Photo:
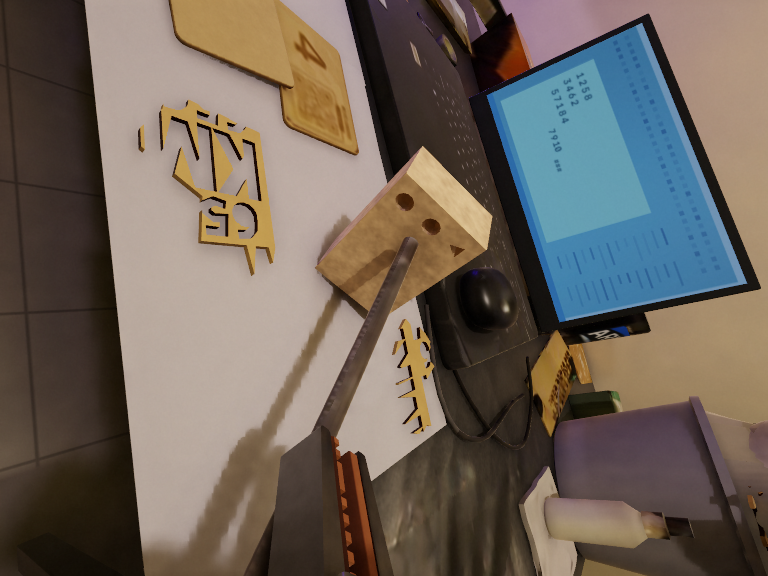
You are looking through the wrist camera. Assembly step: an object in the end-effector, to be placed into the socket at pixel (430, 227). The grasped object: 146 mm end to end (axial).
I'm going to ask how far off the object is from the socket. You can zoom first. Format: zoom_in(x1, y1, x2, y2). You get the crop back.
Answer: zoom_in(360, 190, 460, 290)
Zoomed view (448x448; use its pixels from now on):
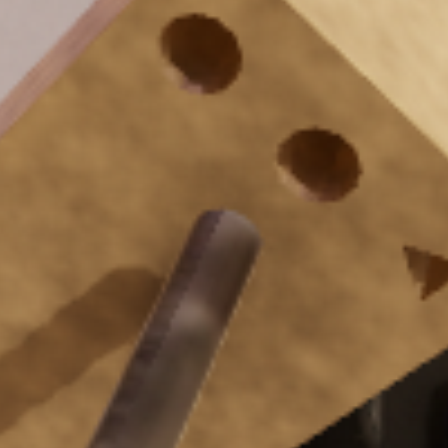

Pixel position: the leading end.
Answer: (227, 237)

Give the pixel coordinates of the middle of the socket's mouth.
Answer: (317, 166)

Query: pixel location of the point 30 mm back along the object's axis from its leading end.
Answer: (134, 441)

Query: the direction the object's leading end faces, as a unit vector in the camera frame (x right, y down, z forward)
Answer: [0.34, -0.73, 0.60]

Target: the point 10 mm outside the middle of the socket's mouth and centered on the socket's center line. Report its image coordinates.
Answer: (297, 218)

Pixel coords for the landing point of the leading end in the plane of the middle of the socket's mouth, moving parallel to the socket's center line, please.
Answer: (236, 216)

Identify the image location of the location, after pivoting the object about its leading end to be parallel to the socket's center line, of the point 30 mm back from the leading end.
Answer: (148, 415)

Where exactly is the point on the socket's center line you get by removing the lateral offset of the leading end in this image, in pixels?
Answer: (309, 187)

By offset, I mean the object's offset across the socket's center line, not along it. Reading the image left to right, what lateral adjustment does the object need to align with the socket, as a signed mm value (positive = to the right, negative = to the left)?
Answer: +6 mm

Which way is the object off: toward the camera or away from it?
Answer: Away from the camera, 10 mm.

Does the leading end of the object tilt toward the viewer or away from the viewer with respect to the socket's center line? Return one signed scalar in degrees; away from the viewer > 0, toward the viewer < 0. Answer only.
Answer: -8

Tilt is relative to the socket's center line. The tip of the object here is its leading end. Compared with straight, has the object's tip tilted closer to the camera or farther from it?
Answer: Closer to the camera.

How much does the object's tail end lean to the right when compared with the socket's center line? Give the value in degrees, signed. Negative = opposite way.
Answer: -1
